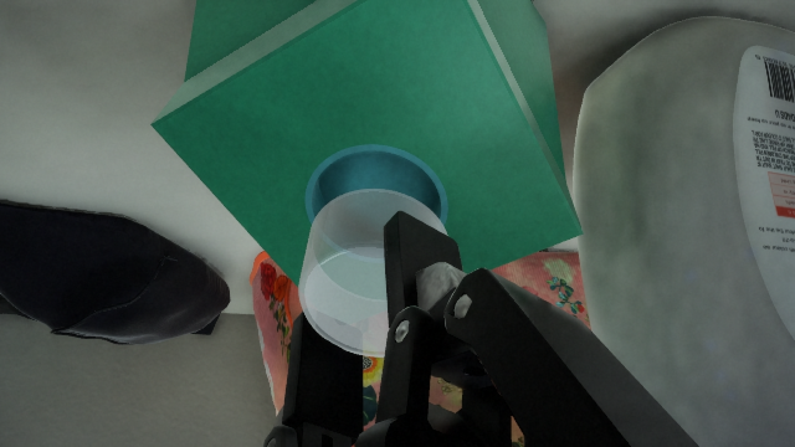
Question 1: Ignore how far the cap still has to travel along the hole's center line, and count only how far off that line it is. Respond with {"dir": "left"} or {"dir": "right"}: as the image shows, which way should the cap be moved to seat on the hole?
{"dir": "left"}
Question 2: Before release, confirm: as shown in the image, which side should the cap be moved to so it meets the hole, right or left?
Left
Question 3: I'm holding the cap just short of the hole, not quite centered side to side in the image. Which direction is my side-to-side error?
Rightward.
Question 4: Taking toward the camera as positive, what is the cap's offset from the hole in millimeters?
4.6 mm
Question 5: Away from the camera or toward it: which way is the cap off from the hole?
toward
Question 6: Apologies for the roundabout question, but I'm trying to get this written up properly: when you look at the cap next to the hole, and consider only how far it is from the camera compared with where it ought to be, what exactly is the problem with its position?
It's too close to the camera
